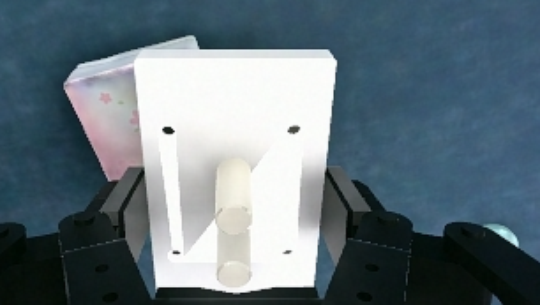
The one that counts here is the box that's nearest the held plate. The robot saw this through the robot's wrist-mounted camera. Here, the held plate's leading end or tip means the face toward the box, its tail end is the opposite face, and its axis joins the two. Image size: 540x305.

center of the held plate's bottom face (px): (234,181)
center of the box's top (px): (159,149)
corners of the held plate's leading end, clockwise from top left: (139,48), (330,48), (307,284), (161,284)
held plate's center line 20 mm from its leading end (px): (235,218)
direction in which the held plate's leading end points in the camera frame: [-0.01, -0.41, 0.91]
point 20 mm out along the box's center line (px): (151,176)
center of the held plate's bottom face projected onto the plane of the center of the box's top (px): (233,147)
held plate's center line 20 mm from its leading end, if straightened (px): (236,218)
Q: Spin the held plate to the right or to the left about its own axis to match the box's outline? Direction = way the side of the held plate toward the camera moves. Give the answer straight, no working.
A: left
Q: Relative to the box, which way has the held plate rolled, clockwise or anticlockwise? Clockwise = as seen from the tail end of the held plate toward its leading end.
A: clockwise
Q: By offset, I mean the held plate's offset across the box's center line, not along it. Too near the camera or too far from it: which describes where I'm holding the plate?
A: Too near the camera.
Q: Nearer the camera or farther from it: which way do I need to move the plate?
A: Farther from it.
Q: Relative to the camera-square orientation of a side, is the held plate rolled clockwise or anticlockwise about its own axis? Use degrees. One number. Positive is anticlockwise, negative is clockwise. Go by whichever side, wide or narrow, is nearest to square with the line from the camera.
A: -0.4
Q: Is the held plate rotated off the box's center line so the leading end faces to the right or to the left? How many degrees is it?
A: right, 0.9°
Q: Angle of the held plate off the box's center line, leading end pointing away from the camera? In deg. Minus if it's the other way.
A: 0.2
